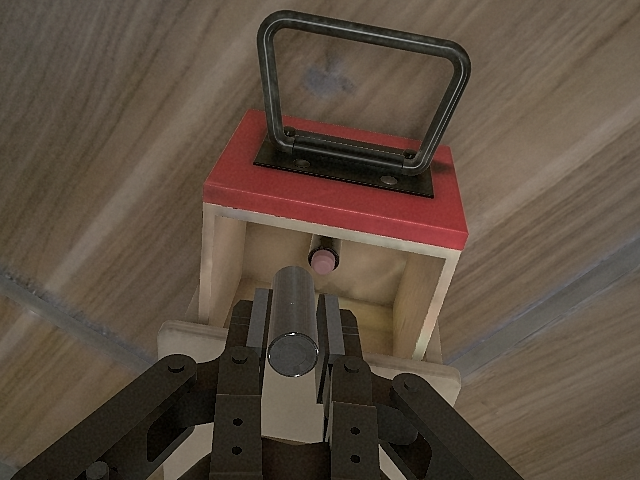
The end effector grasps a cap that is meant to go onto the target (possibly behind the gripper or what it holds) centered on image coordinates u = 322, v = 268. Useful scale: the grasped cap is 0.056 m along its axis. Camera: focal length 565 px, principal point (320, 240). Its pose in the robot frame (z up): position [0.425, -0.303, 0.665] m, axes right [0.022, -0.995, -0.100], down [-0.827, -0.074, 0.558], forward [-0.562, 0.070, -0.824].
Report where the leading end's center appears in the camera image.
(292, 284)

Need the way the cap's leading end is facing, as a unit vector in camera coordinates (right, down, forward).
[-0.05, -0.36, 0.93]

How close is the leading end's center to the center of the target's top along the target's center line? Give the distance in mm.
28 mm

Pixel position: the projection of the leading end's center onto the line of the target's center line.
(316, 306)

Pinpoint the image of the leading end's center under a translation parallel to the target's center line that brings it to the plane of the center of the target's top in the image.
(300, 248)

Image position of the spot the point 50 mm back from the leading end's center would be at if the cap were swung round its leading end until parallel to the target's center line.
(273, 370)

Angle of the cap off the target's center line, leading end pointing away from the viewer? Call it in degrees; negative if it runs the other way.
14

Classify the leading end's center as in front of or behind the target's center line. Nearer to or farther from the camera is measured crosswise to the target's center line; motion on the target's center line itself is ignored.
In front

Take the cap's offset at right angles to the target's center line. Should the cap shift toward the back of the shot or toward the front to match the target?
Toward the back

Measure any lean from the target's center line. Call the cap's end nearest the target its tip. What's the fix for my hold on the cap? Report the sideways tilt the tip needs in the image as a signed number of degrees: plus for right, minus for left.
6°

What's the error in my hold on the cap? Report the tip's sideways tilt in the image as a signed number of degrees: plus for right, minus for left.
-6°

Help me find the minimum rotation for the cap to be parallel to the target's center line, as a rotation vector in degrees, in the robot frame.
[-8, -13, 0]

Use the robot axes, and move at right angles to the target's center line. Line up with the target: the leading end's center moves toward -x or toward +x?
-x

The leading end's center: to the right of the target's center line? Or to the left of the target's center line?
Left

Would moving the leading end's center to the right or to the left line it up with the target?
Right

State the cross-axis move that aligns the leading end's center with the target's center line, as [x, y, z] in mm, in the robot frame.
[-11.1, -10.5, 0.0]

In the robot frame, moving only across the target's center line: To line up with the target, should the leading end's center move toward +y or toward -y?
-y

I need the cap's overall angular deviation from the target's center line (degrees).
15°
